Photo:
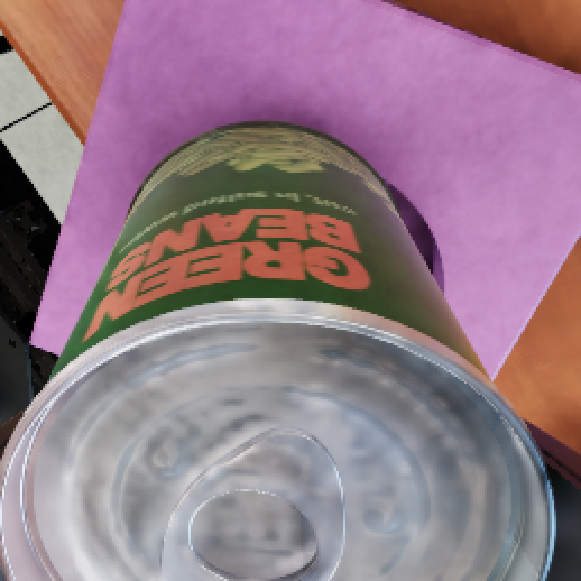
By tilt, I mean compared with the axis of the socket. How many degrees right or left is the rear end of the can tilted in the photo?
7° right.
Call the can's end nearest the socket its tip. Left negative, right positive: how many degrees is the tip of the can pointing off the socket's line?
-7°
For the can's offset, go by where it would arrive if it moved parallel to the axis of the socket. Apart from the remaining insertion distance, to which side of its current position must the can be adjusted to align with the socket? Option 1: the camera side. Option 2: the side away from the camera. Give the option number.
2
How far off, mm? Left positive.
11.0 mm
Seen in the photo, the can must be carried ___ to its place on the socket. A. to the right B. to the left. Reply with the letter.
A
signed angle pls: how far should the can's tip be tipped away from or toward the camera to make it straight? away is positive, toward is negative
+3°
